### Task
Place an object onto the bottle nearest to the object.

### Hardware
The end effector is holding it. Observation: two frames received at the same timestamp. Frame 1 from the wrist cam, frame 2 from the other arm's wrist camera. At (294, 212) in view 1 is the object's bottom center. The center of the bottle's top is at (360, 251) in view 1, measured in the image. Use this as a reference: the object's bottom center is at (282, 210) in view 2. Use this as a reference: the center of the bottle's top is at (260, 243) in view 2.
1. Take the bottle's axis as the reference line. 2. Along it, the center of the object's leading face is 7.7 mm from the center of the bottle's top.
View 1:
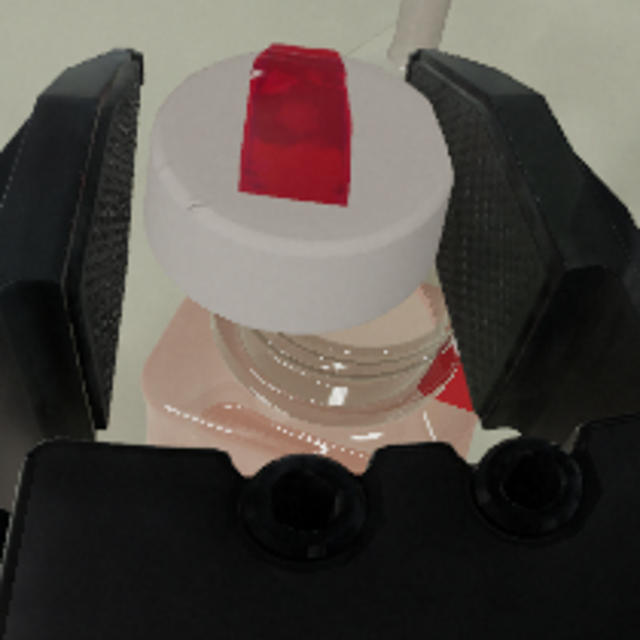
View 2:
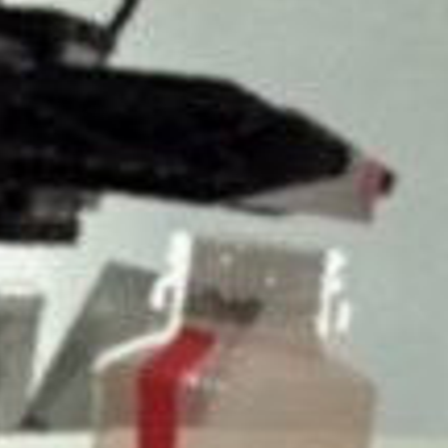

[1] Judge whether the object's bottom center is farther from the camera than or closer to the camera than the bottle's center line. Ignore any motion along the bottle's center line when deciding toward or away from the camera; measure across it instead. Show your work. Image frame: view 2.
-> View 2: bottom at (282, 210), bottle at (260, 243)
View 1: bottom at (294, 212), bottle at (360, 251)
Let g be the gap along the axis, d the offset away from view 2's camera, and s the offset to the right in view 2
s ≈ 3.7 mm
In view 2 it looks 8.2 mm out along the axis: 1.0 g + 0.05 d = 8.2
In view 1 it looks -10.1 mm across the axis (right is positive): -0.79 d - 0.61 s = -10.1
Solving: g = 7.7 mm, d = 9.9 mm
Final answer: Farther
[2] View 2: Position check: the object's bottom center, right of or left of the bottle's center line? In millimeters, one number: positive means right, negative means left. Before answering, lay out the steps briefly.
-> Bottom at (282, 210), bottle at (260, 243)
Gap along the axis ≈ 7.7 mm
Pushed straight on, it lands at (277, 242)
Its miss has a component of 17.3 px right
Scale that way ≈ 4.63 px/mm
Offset = 17.3 / 4.63 = 3.7 mm
Final answer: 3.7
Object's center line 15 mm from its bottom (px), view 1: (306, 129)
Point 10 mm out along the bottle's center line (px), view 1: (374, 204)
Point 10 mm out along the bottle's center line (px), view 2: (266, 199)
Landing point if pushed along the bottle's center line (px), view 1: (287, 247)
